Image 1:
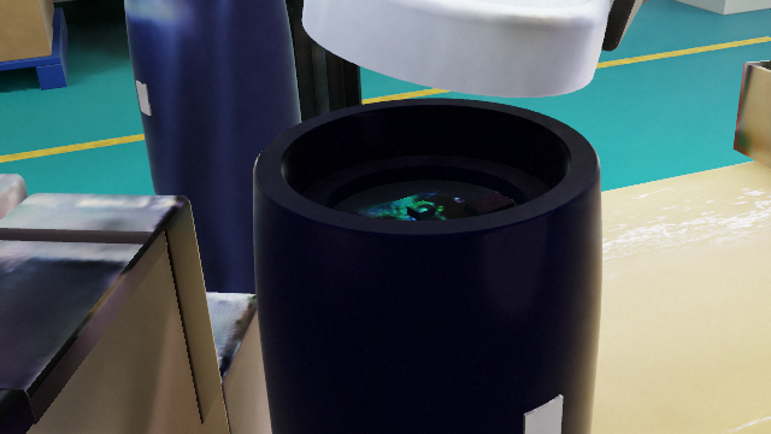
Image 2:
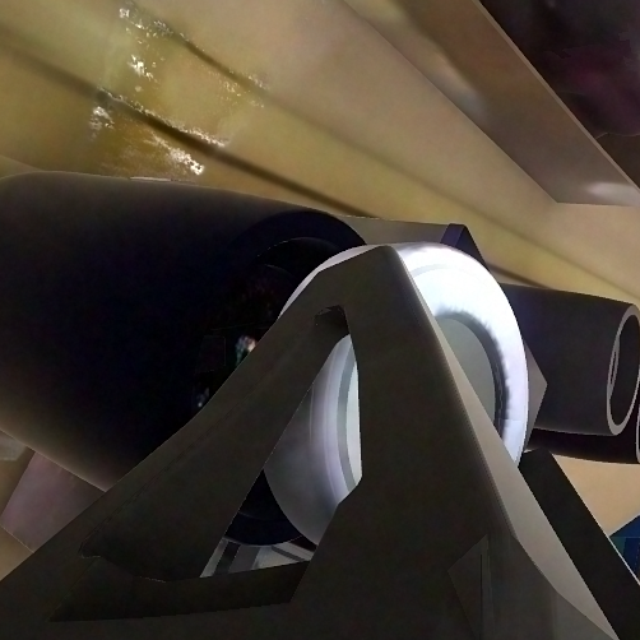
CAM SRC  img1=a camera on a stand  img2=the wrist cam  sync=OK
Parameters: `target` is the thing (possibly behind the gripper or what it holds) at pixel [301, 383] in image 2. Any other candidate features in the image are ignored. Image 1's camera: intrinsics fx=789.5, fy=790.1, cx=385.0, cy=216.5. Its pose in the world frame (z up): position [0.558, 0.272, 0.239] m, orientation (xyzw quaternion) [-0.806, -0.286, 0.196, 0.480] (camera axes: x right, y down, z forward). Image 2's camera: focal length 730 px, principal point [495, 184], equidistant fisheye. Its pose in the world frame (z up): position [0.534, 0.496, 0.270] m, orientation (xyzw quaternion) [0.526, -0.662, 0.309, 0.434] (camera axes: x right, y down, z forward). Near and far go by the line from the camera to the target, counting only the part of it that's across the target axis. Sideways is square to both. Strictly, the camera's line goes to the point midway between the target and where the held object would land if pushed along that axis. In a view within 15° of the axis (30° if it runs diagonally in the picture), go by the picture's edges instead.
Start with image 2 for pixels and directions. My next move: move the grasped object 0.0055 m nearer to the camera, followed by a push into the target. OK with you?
No. That move goes the wrong way. Tilt the grasped object's tail end 5° toward the bottom of the picture and 11° further from the camera, pivoting on its leading end. Move the grasped object 0.0055 m further from the camera. Then push it straight in.
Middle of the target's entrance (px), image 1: [424, 153]
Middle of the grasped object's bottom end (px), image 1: [448, 39]
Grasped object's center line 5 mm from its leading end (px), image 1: [453, 15]
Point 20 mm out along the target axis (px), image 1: [422, 63]
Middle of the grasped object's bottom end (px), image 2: [382, 403]
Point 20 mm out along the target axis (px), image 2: [378, 402]
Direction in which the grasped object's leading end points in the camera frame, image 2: [-0.83, 0.10, 0.55]
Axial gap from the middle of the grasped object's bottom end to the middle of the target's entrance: 0.0244 m
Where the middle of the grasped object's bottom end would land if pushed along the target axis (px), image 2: [285, 378]
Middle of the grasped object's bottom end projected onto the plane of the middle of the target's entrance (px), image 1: [448, 150]
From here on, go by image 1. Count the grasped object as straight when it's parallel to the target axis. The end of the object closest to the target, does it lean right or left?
It leans left.
